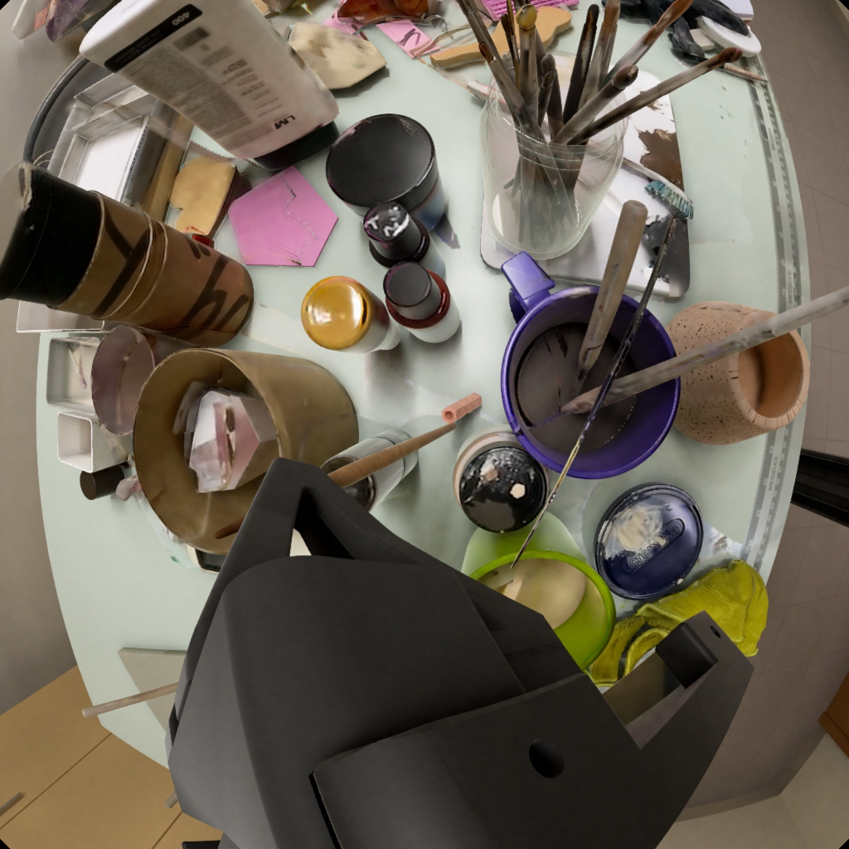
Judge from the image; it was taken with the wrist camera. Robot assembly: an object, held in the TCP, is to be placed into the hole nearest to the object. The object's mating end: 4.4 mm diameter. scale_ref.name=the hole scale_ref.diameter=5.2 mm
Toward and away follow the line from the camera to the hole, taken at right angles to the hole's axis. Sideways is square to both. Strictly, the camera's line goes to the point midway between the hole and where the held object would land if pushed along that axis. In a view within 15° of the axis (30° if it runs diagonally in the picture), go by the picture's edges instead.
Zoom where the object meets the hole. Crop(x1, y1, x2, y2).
crop(400, 370, 500, 470)
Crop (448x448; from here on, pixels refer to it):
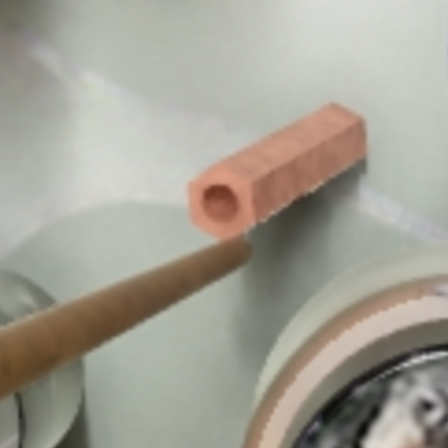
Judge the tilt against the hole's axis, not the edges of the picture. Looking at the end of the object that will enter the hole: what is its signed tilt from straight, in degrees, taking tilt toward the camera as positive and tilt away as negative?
-9°
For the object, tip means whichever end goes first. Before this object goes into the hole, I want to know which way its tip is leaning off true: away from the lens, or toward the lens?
Away from the lens
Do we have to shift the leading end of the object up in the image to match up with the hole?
Yes
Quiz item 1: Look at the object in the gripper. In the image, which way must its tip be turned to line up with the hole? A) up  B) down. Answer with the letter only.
A
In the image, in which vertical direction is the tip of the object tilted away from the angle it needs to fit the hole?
Down
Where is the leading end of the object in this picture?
(242, 249)
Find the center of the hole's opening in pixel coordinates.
(220, 203)
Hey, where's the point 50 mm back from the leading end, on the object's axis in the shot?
(88, 321)
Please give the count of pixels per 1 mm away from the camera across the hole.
6.9
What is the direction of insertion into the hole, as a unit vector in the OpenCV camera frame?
[0.47, -0.26, 0.84]
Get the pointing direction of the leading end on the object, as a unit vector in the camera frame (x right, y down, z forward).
[0.38, -0.14, 0.92]
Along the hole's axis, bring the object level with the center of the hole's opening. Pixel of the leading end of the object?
(246, 246)
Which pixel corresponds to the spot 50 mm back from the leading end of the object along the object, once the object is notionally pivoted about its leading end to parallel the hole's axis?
(43, 375)
